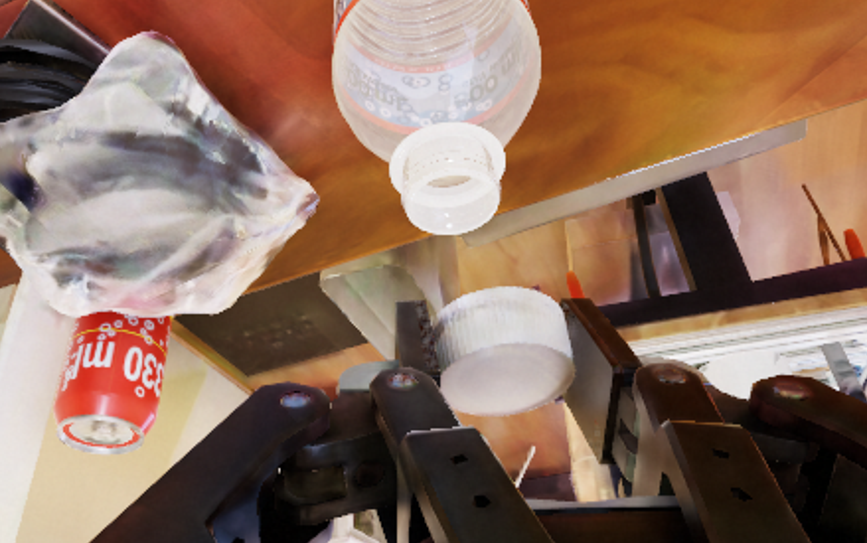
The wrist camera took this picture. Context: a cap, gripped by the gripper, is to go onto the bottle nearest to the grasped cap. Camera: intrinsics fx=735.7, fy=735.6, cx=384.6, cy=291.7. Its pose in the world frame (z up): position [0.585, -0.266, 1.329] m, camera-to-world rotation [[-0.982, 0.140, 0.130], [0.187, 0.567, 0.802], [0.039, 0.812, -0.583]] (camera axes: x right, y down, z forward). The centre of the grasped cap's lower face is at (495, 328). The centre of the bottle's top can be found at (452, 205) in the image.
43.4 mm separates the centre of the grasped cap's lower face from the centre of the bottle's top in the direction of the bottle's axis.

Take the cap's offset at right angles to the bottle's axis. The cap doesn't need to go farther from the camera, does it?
Yes, it does.

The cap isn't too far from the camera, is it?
No, it isn't.

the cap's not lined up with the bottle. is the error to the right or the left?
to the right

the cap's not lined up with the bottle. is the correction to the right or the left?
to the left

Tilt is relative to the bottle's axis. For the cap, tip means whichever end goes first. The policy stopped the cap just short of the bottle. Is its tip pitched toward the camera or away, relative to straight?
Its tip is pitched away from the camera.

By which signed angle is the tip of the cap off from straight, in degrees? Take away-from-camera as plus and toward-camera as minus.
+4°

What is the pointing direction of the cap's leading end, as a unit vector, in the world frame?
[0.03, 0.06, -1.00]

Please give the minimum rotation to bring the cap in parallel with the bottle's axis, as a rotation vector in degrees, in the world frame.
[-4, 2, 0]

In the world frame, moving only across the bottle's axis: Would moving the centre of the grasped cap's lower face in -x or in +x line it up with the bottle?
+x

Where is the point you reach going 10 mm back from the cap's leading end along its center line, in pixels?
(502, 364)

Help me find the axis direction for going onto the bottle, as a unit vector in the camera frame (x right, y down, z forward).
[-0.04, -0.81, 0.58]

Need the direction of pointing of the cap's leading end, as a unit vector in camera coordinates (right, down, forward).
[-0.05, -0.77, 0.64]

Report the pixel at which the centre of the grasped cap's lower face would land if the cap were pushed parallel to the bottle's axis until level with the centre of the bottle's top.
(474, 188)
